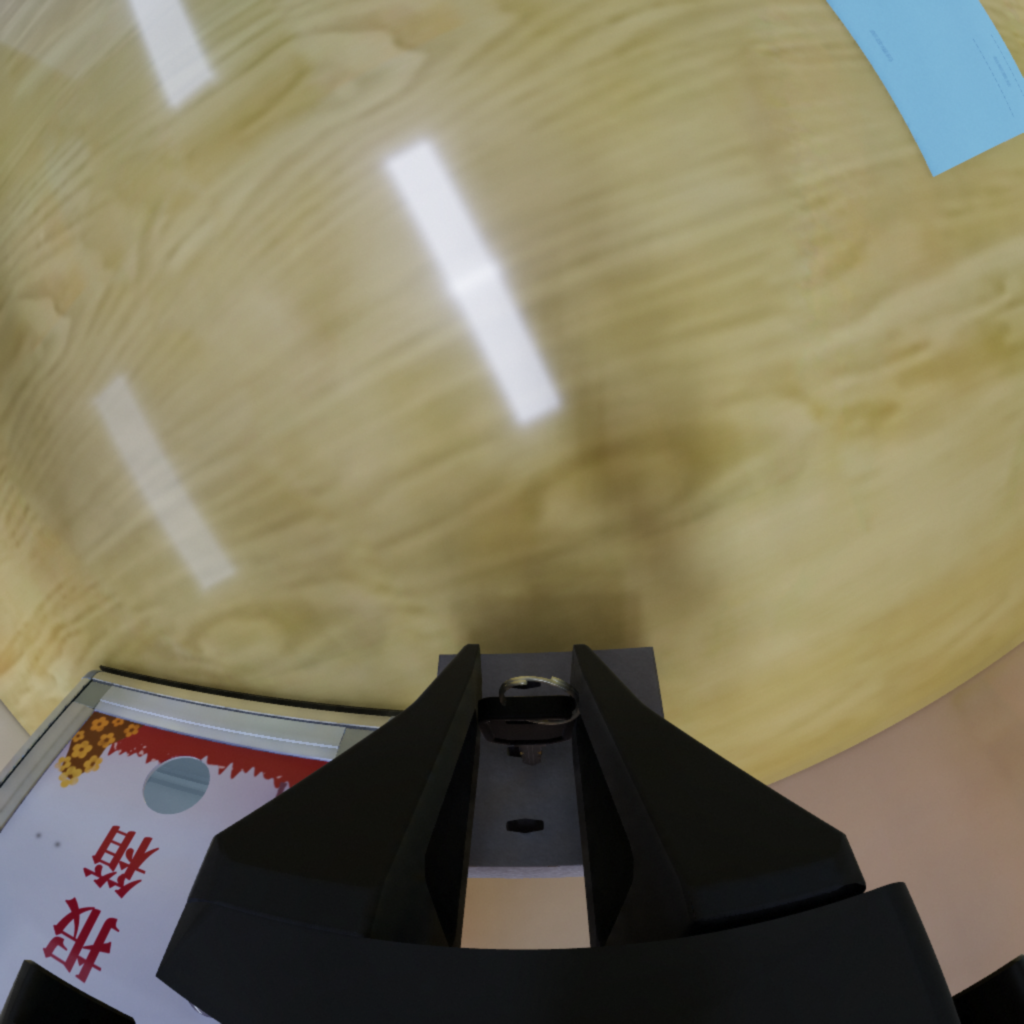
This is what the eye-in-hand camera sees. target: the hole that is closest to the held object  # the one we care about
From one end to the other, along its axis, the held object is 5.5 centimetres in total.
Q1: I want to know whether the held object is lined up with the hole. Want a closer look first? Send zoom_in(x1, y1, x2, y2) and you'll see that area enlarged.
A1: zoom_in(480, 710, 580, 810)
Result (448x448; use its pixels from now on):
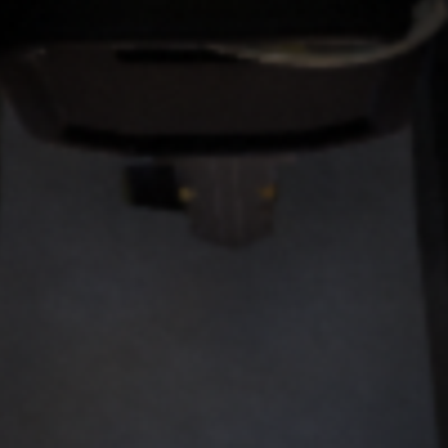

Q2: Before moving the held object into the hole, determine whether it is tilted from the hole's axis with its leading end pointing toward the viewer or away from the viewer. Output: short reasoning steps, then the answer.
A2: Leading end at (233, 239)
30 mm back along its center line: (216, 83)
If it were straight, that would be at (214, 64)
The difference has a component of 18.7 px toward the viewer
At about 17.78 px/mm, that's 18.7 / 17.78 = 1.1 mm
Its tail end leans asin(1.1 / 30) = 2° that way, so its leading end points away from the viewer
Answer: Away

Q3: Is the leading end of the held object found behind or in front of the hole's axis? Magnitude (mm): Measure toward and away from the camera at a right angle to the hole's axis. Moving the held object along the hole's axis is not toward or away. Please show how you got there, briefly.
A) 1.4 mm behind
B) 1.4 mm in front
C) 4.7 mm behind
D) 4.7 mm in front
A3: Leading end at (233, 239), hole at (200, 184)
Gap along the axis ≈ 1.8 mm
Pushed straight in, it lands at (234, 248)
Its miss has a component of 67.7 px toward the viewer
Scale that way ≈ 14.5 px/mm
Offset = 67.7 / 14.5 = 4.7 mm
Answer: D
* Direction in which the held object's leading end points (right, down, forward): [0.06, 0.69, 0.72]
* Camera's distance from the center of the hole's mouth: 15.3 cm
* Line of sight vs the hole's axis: 19 deg
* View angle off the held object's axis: 16 deg
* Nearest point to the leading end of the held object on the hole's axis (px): (199, 174)
